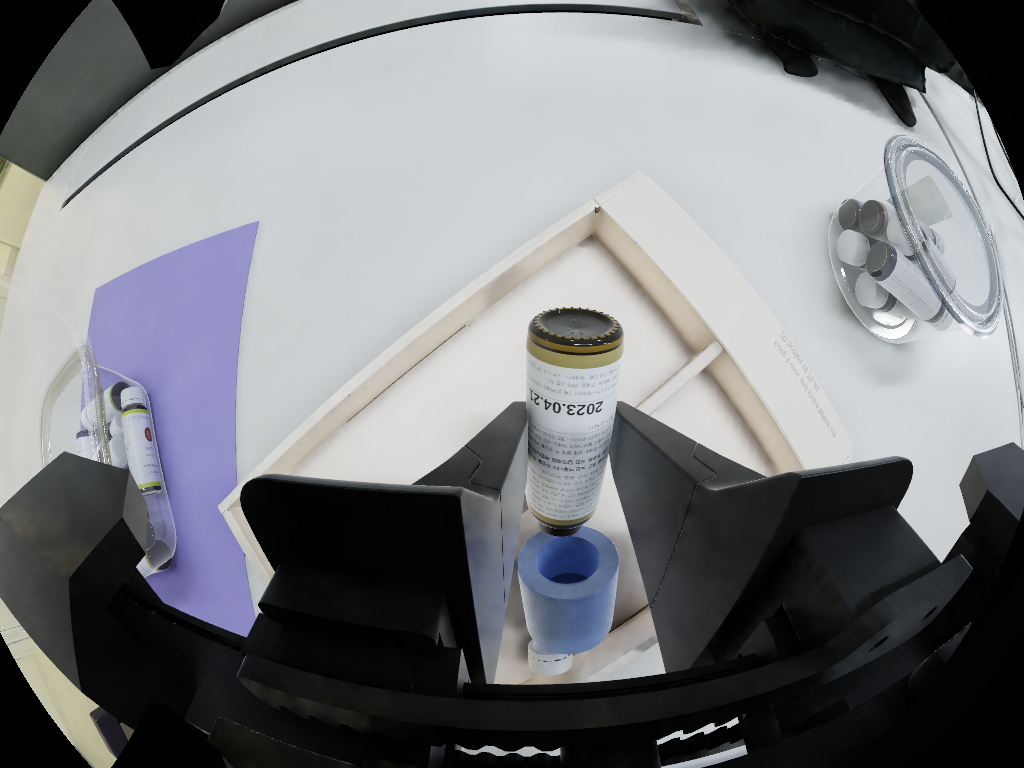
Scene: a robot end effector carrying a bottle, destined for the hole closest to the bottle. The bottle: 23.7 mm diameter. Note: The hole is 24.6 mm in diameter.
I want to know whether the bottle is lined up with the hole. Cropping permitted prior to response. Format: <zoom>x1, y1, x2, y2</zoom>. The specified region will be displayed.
<zoom>390, 220, 780, 610</zoom>
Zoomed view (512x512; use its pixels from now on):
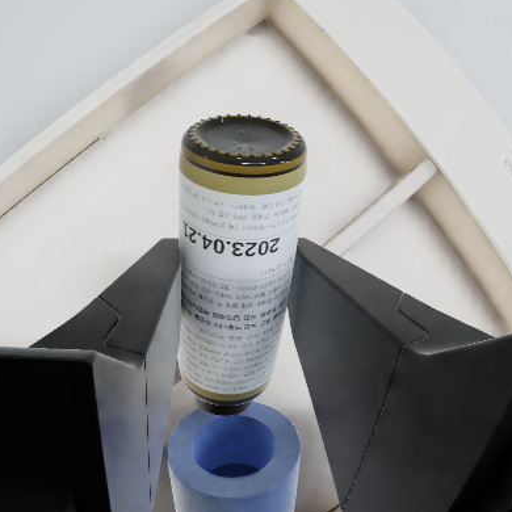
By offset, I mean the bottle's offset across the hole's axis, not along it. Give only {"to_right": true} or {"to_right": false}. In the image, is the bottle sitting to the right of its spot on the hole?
{"to_right": false}
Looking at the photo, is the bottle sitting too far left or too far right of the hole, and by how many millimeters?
Too far left, 2.0 mm
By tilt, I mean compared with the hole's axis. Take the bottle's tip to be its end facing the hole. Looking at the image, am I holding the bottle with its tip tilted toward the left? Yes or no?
Yes
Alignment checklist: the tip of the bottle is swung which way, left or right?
left
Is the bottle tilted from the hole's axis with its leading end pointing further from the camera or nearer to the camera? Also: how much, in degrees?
further, 8°
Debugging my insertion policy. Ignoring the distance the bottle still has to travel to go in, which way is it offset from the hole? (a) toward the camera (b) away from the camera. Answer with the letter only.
a
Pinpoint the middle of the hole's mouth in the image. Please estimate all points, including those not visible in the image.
(233, 444)
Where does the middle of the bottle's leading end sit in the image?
(223, 391)
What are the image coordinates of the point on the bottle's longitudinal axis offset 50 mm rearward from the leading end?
(238, 227)
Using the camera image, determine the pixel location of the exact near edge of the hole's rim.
(235, 477)
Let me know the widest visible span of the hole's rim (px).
85 px
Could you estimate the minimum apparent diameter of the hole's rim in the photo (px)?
62 px
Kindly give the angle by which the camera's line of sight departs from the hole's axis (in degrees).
41°
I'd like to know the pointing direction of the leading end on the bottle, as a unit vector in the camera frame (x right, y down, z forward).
[0.02, 0.86, 0.52]
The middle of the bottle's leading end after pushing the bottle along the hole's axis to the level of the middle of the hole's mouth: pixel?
(226, 451)
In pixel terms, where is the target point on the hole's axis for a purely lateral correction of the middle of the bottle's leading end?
(231, 384)
